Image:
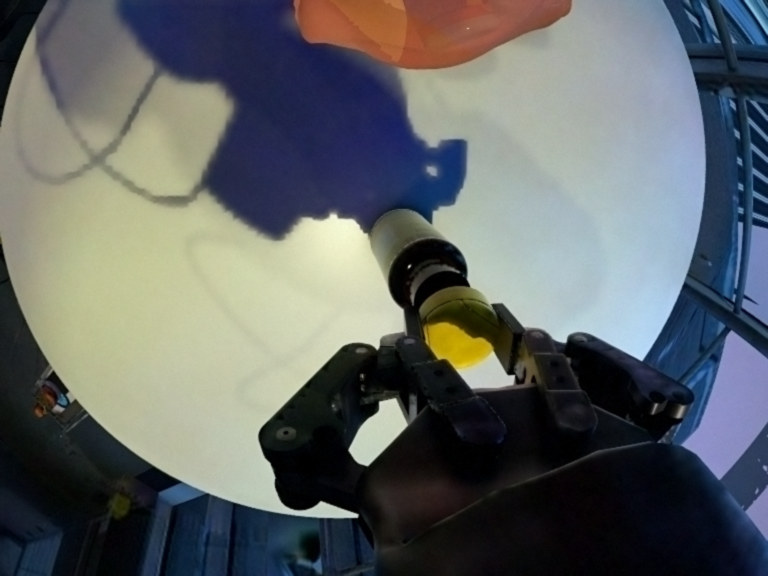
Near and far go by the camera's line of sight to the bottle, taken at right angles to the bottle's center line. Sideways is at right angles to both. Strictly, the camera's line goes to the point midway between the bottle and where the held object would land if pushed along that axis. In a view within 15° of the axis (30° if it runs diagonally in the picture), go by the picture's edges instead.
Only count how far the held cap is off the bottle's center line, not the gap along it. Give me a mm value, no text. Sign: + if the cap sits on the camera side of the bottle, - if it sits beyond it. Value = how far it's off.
-6.3

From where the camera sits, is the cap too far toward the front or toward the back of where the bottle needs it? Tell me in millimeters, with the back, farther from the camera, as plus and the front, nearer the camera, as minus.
+6.3 mm

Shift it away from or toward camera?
Toward

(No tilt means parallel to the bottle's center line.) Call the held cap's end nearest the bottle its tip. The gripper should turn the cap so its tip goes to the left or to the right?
So the tip goes to the left.

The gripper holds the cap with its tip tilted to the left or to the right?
The tip is tilted to the right.
